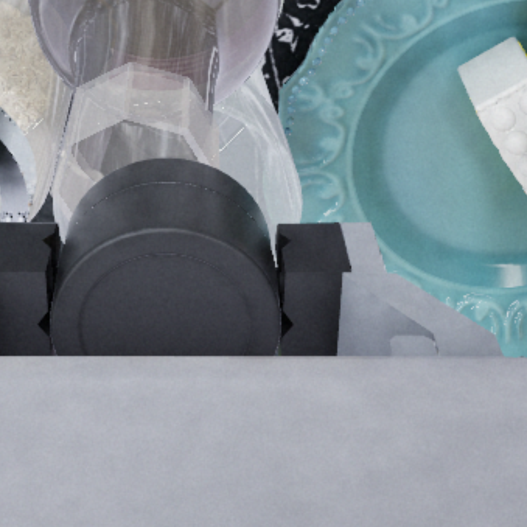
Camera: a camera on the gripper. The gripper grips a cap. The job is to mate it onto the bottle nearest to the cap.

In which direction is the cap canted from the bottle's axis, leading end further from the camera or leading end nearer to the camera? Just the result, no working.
further
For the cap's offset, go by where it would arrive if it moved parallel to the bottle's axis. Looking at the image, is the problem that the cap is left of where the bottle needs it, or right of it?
It's right of it.
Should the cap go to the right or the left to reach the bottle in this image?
The left
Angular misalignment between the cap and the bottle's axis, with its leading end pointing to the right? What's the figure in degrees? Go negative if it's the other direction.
0
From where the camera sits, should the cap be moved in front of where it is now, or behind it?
in front
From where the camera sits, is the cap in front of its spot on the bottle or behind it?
behind
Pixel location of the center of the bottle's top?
(134, 186)
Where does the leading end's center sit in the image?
(168, 248)
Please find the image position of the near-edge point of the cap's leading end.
(176, 156)
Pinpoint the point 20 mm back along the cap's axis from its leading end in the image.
(166, 317)
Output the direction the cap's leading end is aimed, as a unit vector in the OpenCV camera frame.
[-0.02, -0.40, 0.92]
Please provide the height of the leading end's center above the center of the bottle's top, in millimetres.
14.4 mm
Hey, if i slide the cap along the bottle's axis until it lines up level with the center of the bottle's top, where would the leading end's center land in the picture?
(170, 200)
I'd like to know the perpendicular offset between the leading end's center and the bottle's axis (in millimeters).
6.8 mm
